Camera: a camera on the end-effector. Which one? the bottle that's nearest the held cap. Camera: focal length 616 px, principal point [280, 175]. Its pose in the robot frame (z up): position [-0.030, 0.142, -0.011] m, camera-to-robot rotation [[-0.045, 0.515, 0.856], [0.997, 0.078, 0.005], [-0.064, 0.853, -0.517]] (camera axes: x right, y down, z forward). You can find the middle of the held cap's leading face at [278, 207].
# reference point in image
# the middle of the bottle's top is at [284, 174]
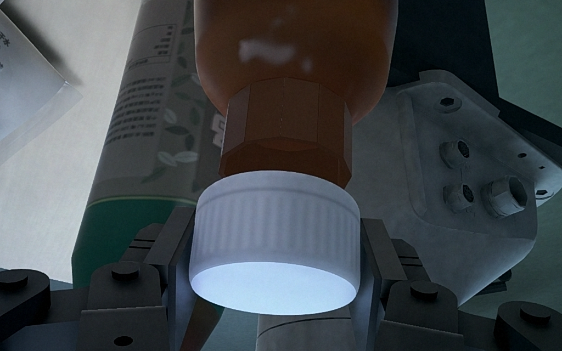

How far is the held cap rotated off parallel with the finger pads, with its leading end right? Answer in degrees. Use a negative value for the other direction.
0
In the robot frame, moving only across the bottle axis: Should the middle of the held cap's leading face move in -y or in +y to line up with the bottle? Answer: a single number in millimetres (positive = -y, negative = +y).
-0.8
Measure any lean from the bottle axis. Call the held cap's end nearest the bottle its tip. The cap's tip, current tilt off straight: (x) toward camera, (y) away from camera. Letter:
x
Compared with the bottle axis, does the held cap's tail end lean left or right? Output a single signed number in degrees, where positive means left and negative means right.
-1
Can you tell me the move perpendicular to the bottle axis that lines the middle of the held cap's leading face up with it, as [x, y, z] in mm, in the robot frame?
[0.1, 0.8, 0.0]
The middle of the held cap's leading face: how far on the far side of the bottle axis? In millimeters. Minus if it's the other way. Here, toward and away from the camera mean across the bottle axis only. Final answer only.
-0.2
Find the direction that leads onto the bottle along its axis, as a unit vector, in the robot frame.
[0.00, 0.00, -1.00]
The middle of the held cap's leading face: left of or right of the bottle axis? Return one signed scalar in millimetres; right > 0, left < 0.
-0.8
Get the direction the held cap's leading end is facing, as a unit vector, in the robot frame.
[-0.04, -0.01, -1.00]
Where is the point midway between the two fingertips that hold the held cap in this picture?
[276, 257]
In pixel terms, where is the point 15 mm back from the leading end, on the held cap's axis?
[274, 266]
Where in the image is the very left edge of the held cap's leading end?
[198, 202]
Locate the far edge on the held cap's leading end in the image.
[276, 238]
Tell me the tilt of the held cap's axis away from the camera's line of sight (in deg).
64
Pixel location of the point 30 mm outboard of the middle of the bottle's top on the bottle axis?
[276, 289]
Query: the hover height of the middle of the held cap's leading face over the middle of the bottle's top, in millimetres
9.4
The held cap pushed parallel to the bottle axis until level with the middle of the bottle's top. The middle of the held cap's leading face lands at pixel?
[281, 174]
